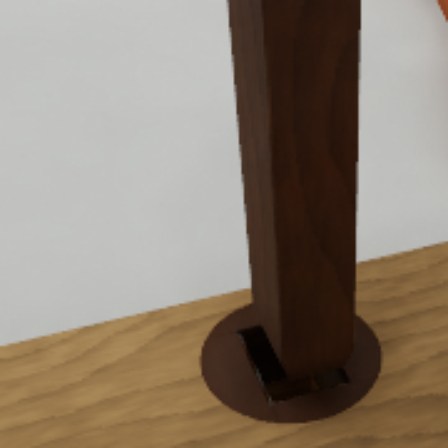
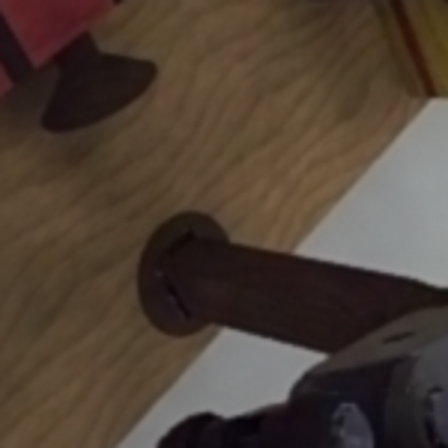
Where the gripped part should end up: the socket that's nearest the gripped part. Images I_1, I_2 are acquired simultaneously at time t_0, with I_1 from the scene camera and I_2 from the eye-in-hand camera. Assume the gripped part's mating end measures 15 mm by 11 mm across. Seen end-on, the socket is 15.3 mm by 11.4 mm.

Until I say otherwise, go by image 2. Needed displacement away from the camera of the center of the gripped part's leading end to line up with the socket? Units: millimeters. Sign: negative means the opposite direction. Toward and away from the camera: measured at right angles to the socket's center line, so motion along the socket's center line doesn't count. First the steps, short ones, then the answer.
Image 2: leading end at (187, 275), socket at (187, 274)
Image 1: leading end at (303, 348), socket at (291, 355)
Let g be the gap along the axis, d the offset away from image 2's camera, and s the offset downward in image 2
s ≈ 0.4 mm
In image 2 it looks 0.1 mm out along the axis: 0.66 g + 0.75 d = 0.1
In image 1 it looks 1.8 mm across the axis (right is positive): -0.85 d + 0.53 s = 1.8
Solving: g = 2.3 mm, d = -1.9 mm
So: 1.9
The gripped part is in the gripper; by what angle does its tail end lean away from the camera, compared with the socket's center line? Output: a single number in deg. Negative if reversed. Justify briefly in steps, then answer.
If it were straight, the gripped part would be seen about 42° from end-on
It's seen about 43° from end-on
Its tail end leans 43 - 42 = 1° away from the camera, so its leading end points towards the camera
So: 1
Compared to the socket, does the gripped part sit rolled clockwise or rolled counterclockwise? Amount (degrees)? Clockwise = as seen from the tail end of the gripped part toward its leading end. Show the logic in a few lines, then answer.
Across its leading end, its midline runs from (173, 290) to (201, 261)
Matched to the socket, that would run from (173, 290) to (201, 261)
So it's rolled about 0°
So: 0°
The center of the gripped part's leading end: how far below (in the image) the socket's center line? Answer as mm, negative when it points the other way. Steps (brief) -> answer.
Leading end at (187, 275), socket at (187, 274)
Gap along the axis ≈ 2.3 mm
Pushed straight in, it lands at (180, 274)
Its miss has a component of 1.6 px down in the image
Scale that way ≈ 4.57 px/mm
Offset = 1.6 / 4.57 = 0.4 mm
So: 0.4
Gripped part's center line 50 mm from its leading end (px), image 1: (292, 24)
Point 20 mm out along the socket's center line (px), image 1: (287, 253)
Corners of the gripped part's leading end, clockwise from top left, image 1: (260, 327), (317, 313), (348, 369), (287, 384)
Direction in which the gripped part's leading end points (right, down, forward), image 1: [-0.04, 0.70, 0.71]
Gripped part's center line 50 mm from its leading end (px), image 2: (365, 316)
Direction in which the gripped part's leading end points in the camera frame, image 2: [-0.75, -0.10, 0.65]
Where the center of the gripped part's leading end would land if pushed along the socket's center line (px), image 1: (303, 358)
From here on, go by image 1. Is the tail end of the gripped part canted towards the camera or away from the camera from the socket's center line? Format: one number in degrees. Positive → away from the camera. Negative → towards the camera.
2
